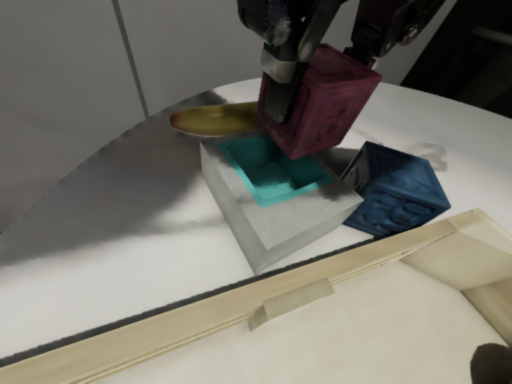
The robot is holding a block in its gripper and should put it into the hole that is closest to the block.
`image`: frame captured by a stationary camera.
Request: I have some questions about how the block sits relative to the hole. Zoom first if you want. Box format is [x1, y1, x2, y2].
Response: [180, 20, 390, 230]
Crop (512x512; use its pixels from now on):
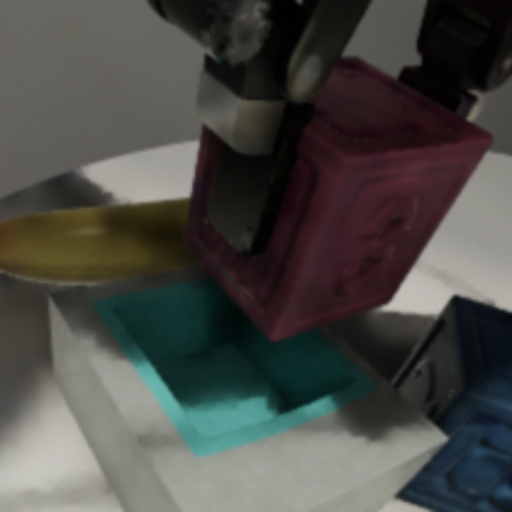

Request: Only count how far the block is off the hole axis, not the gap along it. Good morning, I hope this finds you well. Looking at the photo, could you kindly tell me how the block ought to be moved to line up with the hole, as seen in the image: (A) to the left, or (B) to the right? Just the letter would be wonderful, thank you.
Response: A

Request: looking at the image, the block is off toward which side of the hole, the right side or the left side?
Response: the right side

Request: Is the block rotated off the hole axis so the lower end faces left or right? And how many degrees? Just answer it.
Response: left, 1°

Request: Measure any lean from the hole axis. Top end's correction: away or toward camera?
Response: away

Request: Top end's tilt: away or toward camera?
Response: toward

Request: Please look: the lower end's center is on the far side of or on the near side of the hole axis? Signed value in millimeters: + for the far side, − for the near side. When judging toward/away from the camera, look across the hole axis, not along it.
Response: 32.8

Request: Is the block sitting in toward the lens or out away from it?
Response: out
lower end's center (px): [284, 274]
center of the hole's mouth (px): [233, 345]
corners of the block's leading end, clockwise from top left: [180, 244], [295, 221], [390, 305], [270, 346]
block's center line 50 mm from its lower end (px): [348, 111]
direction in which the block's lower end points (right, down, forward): [-0.16, 0.59, 0.79]
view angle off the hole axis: 52°
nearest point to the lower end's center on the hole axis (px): [241, 320]
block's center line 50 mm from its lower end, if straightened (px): [346, 106]
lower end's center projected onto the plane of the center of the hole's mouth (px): [276, 298]
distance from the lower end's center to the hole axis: 33.9 mm
